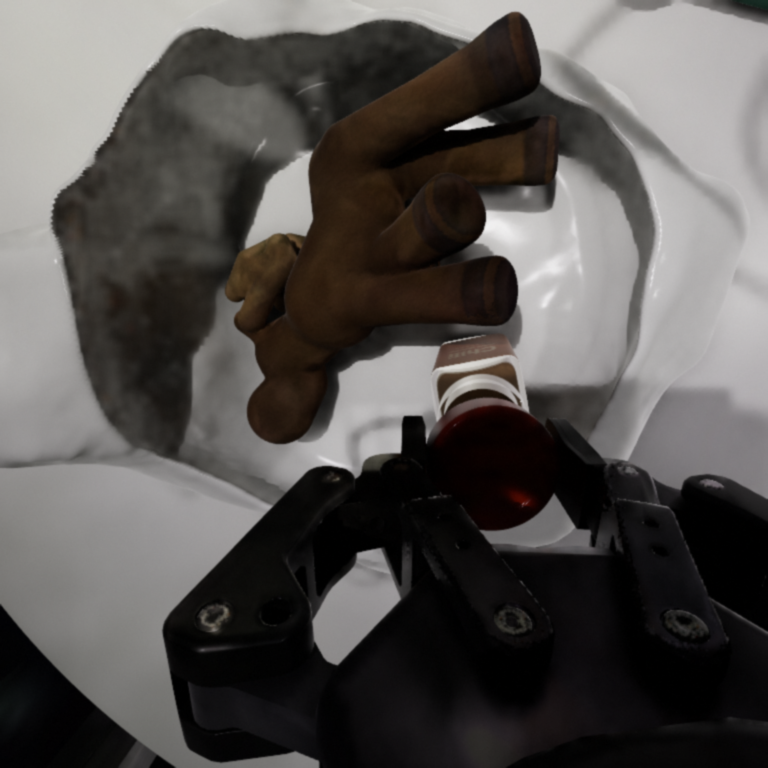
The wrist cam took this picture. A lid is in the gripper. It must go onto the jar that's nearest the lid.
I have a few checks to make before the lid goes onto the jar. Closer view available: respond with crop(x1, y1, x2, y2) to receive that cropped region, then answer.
crop(400, 350, 620, 570)
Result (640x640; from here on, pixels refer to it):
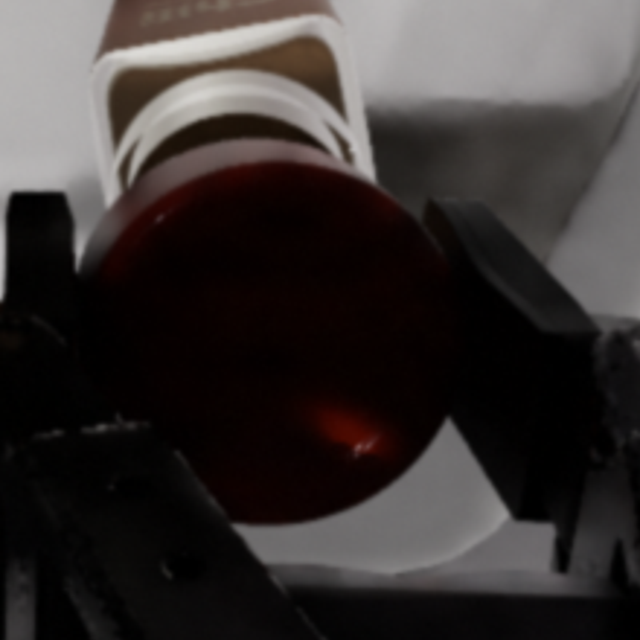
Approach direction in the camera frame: [0.18, -0.26, 0.95]
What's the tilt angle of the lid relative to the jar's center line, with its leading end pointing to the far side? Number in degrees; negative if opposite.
6
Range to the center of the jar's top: 19.1 cm
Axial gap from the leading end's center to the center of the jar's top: 27 mm
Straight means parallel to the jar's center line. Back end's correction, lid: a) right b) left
b
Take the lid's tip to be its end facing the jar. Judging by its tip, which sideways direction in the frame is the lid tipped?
Left
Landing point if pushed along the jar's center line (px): (242, 234)
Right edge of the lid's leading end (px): (428, 294)
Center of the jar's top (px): (239, 221)
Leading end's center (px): (248, 310)
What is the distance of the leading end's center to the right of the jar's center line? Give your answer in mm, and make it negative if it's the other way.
0
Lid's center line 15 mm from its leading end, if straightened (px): (252, 365)
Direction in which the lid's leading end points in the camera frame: [0.04, -0.15, 0.99]
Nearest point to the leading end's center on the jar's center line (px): (244, 296)
